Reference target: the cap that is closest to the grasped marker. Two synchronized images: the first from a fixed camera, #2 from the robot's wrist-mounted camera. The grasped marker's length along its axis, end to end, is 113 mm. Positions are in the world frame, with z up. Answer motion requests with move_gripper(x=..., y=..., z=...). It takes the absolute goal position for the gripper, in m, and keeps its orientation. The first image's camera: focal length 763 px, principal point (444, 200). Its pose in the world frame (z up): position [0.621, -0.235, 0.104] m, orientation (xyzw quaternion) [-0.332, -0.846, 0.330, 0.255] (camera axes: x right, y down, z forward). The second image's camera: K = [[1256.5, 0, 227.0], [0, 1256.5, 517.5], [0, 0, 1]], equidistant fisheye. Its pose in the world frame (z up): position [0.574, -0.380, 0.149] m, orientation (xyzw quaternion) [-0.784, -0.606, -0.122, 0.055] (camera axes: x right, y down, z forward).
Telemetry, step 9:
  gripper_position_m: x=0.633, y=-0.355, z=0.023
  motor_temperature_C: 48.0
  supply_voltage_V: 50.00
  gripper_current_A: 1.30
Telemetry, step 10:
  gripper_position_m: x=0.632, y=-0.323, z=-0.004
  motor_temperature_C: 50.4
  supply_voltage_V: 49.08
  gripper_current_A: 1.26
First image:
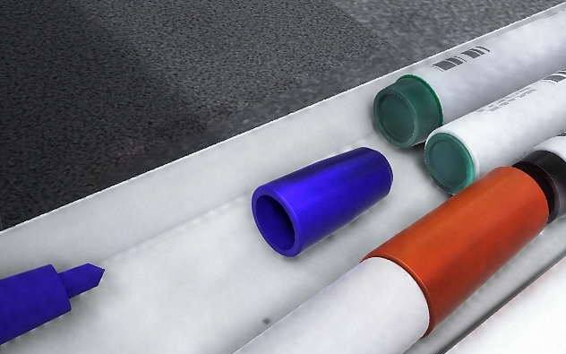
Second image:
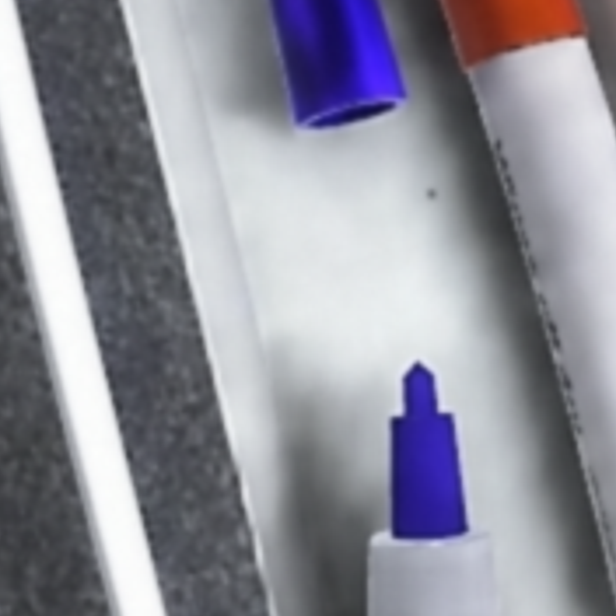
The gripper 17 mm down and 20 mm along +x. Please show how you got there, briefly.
Now at x=0.632, y=-0.323, z=-0.004
Move by x=0.020, y=0.000, z=-0.017
x: 0.632 + 0.020 = 0.652
y: -0.323 + 0.000 = -0.323
z: -0.004 - 0.017 = -0.021
Answer: move_gripper(x=0.652, y=-0.323, z=-0.021)

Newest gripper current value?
1.26 A

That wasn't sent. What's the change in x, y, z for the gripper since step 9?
x=-0.001, y=0.032, z=-0.027
